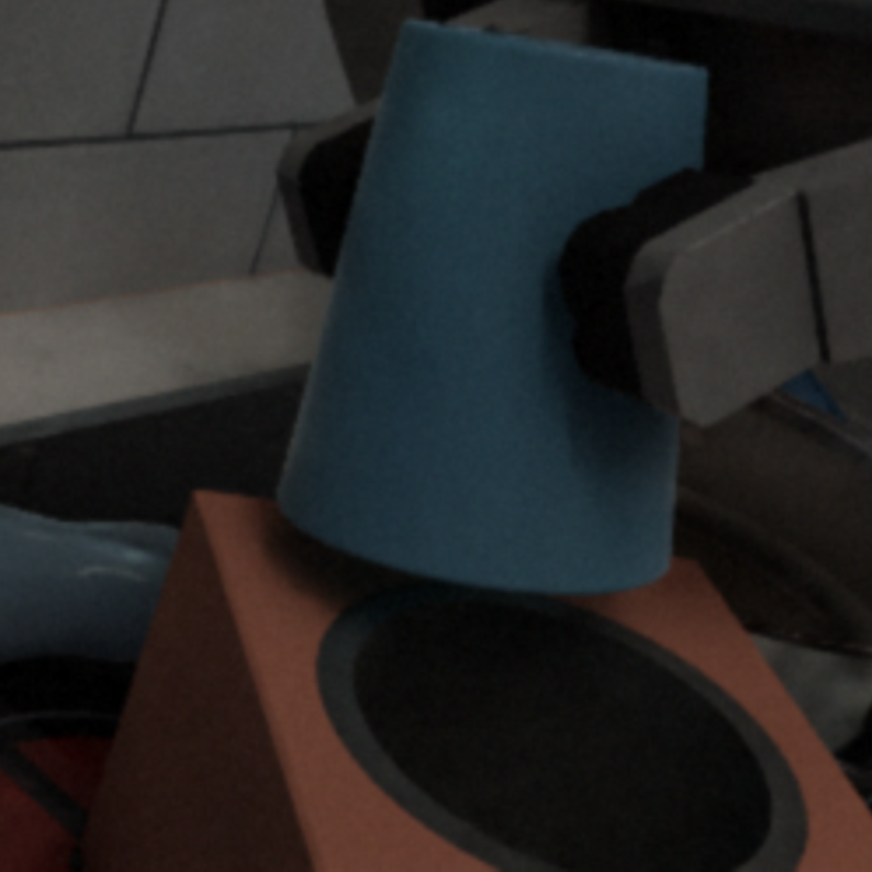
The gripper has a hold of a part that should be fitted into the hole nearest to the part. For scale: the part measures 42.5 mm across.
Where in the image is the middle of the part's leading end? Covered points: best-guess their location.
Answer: (472, 528)
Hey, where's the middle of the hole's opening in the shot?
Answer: (563, 730)
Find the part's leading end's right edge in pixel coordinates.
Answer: (669, 568)
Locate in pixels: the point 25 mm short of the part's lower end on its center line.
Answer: (511, 301)
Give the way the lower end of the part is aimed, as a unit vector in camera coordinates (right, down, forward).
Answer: [-0.16, 0.97, 0.17]
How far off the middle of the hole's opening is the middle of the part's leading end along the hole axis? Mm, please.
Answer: 7.7 mm
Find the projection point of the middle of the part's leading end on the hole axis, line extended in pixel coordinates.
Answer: (590, 667)
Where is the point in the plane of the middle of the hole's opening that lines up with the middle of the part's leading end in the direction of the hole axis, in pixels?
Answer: (449, 587)
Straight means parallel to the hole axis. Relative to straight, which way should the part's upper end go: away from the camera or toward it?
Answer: Its upper end should go toward the camera.
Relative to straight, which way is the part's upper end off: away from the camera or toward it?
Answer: Its upper end is off away from the camera.
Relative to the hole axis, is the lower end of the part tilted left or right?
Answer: Right
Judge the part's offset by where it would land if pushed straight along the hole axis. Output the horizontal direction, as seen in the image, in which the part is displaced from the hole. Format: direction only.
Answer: left
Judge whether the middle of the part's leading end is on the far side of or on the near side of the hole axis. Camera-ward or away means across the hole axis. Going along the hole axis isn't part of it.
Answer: Far side
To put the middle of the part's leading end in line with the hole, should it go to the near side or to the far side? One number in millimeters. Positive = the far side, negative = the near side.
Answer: -18.1
